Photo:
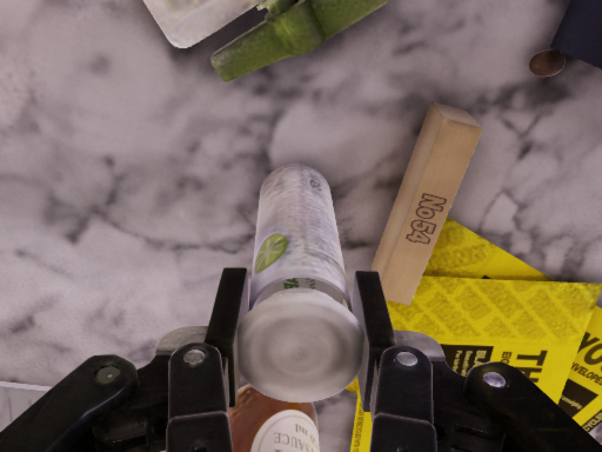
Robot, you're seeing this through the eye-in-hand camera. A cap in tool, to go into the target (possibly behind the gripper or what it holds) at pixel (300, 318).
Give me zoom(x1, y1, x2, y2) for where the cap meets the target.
zoom(190, 200, 380, 390)
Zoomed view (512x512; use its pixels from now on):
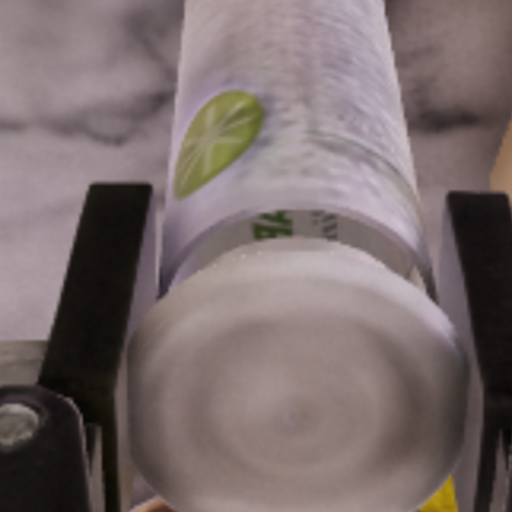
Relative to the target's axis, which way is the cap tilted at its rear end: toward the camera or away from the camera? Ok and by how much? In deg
Toward, 2°
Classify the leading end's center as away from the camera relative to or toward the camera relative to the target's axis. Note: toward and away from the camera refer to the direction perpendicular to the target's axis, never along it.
Away
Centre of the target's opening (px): [296, 320]
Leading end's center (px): [295, 348]
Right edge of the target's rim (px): [430, 315]
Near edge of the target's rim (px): [292, 208]
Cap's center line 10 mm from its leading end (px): [295, 411]
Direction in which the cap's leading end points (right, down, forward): [0.00, -0.45, 0.89]
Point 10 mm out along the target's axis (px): [299, 382]
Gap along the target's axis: 2.7 mm
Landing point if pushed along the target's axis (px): [294, 331]
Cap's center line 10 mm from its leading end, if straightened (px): [297, 413]
